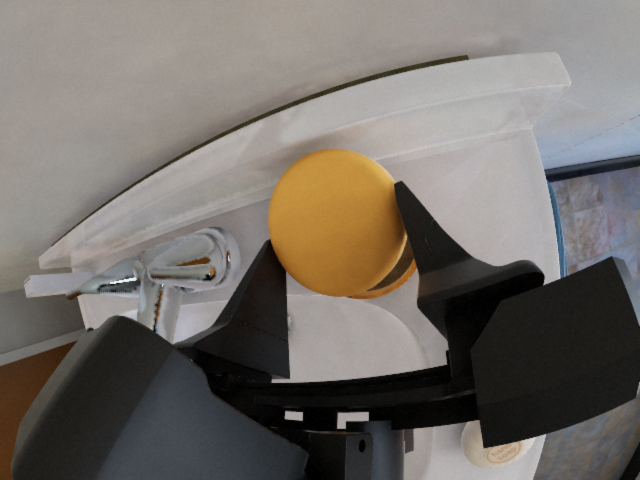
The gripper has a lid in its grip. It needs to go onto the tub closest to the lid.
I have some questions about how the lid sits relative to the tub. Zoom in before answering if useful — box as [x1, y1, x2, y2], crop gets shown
[240, 80, 480, 320]
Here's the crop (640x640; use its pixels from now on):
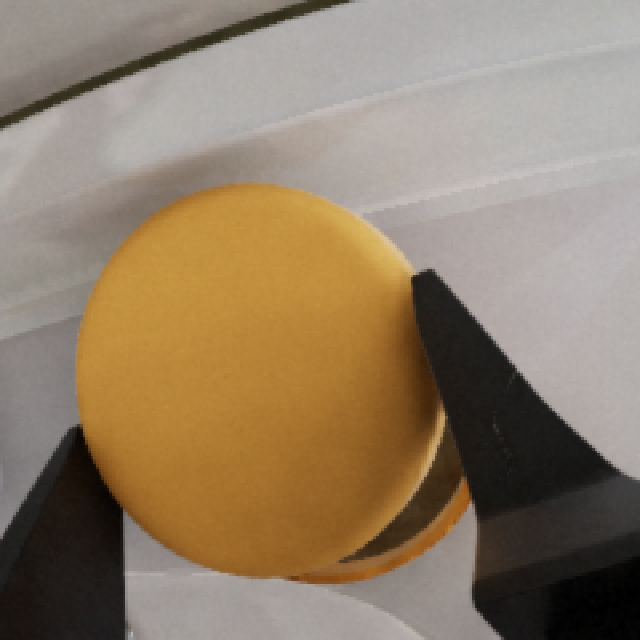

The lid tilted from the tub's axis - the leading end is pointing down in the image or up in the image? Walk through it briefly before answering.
Leading end at (259, 379)
10 mm back along its center line: (237, 384)
If it were straight, that would be at (245, 380)
The difference has a component of 4.0 px down in the image
At about 5.57 px/mm, that's 4.0 / 5.57 = 0.7 mm
Its rear end leans asin(0.7 / 10) = 4° that way, so its leading end points up in the image
Answer: Up

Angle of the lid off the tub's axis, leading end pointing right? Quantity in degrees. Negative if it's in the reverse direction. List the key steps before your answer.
Leading end at (259, 379)
10 mm back along its center line: (237, 384)
If it were straight, that would be at (245, 380)
The difference has a component of 8.3 px left
At about 5.35 px/mm, that's 8.3 / 5.35 = 1.6 mm
Its rear end leans asin(1.6 / 10) = 9° that way, so its leading end points right
Answer: 9

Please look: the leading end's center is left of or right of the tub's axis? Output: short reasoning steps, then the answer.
Leading end at (259, 379), tub at (316, 420)
Gap along the axis ≈ 6.2 mm
Pushed straight on, it lands at (267, 379)
Its miss has a component of 49.0 px left
Scale that way ≈ 4.91 px/mm
Offset = 49.0 / 4.91 = 10.0 mm
Answer: Left

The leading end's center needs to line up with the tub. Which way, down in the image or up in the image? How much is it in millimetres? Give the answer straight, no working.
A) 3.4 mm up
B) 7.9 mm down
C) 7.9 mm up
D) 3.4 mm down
B

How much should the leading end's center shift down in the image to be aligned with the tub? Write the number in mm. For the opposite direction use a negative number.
7.9
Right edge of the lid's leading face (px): (449, 385)
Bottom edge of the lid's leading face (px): (263, 561)
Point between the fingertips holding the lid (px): (239, 374)
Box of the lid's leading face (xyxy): [104, 189, 448, 562]
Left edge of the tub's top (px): (157, 416)
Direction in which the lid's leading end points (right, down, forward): [0.46, -0.14, 0.88]
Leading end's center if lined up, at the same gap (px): (310, 422)
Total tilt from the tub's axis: 10°
